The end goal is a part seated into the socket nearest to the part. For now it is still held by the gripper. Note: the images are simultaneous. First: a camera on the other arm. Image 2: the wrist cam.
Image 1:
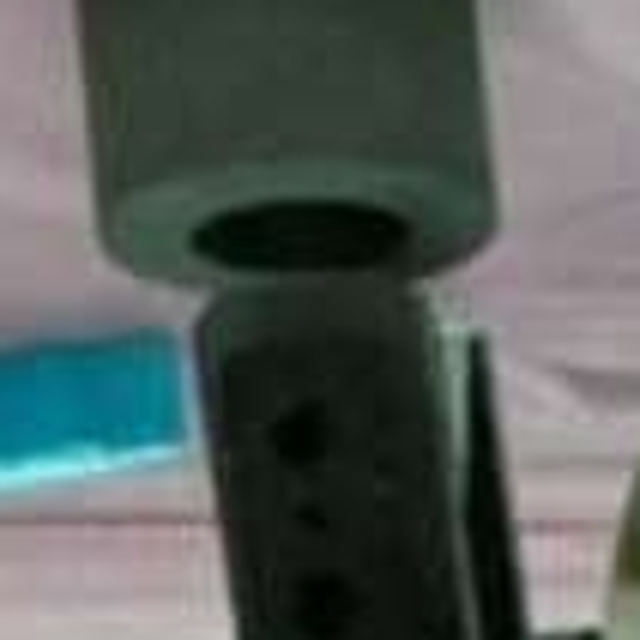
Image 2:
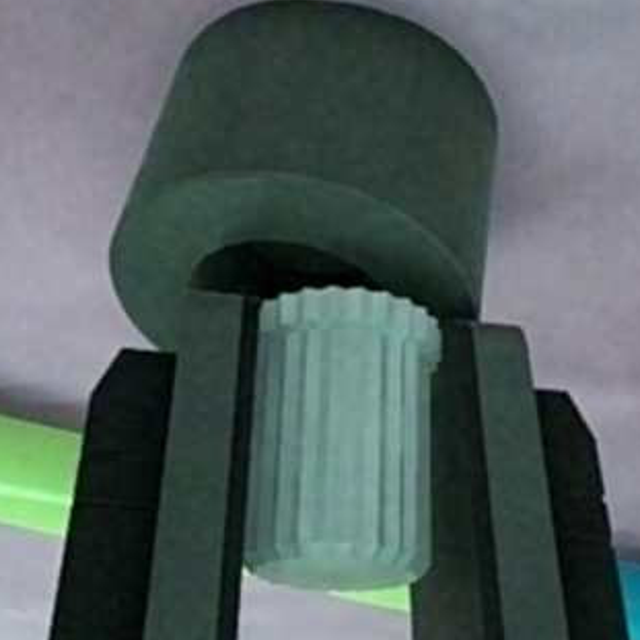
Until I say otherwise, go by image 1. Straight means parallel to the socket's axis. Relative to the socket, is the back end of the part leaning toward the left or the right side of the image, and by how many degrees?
Toward the left side, 6.6 degrees

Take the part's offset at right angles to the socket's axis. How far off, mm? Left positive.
-7 mm

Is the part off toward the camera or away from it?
away

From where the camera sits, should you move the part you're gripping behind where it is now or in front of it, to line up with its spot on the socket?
In front

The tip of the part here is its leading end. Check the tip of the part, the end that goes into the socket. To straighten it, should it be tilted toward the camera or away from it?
Away from it
